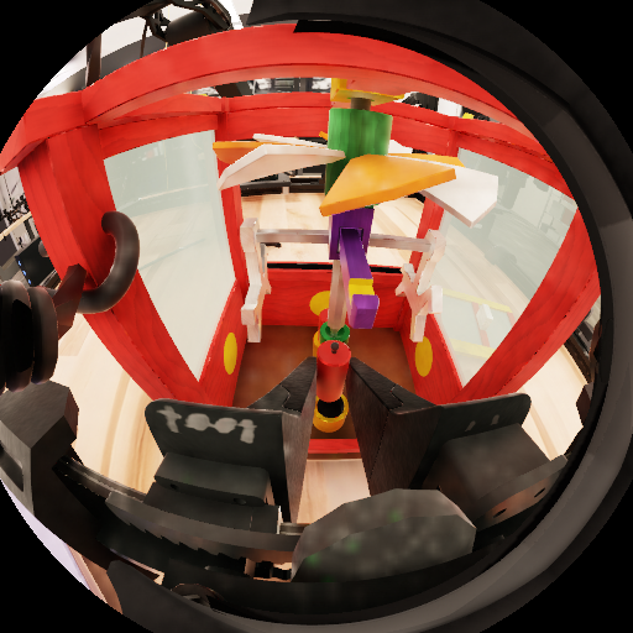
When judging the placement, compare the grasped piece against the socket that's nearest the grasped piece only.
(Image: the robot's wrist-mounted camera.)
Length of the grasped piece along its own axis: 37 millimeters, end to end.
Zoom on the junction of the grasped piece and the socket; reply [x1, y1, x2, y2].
[250, 350, 380, 480]
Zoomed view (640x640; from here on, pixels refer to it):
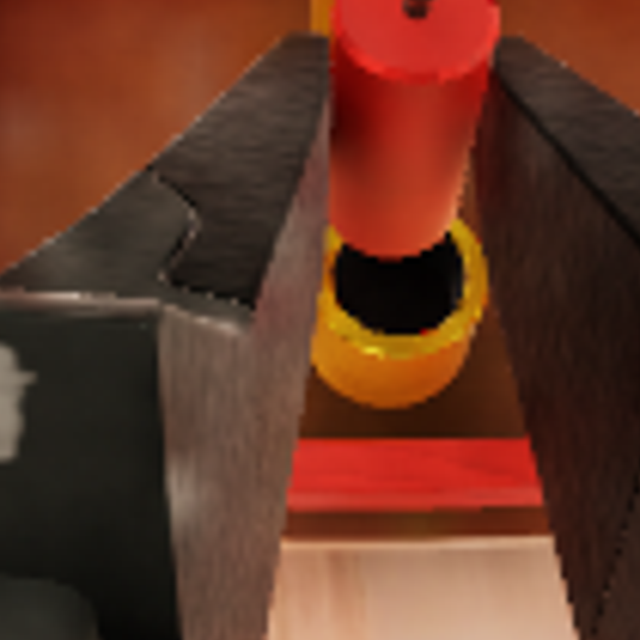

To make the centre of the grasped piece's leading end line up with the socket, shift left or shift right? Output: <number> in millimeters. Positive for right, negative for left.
2.5

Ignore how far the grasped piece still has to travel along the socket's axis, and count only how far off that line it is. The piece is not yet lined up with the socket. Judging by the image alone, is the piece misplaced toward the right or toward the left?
Toward the left

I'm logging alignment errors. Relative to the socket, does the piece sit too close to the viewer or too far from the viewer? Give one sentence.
It sits too far from the viewer.

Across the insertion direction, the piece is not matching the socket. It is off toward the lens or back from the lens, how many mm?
Back from the lens, 2.1 mm.

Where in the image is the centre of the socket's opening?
(399, 273)

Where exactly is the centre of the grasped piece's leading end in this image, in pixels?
(389, 201)

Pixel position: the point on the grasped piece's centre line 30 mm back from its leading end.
(414, 24)

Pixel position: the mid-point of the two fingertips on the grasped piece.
(398, 90)

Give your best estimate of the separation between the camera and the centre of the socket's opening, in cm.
13.7 cm

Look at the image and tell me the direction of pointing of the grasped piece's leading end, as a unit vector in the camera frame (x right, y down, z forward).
[-0.03, 0.73, 0.68]

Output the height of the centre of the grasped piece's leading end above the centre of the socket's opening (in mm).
12.9 mm

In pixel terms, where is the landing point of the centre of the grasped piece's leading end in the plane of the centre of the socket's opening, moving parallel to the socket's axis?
(380, 253)

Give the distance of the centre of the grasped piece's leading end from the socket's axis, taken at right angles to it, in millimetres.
3.2 mm
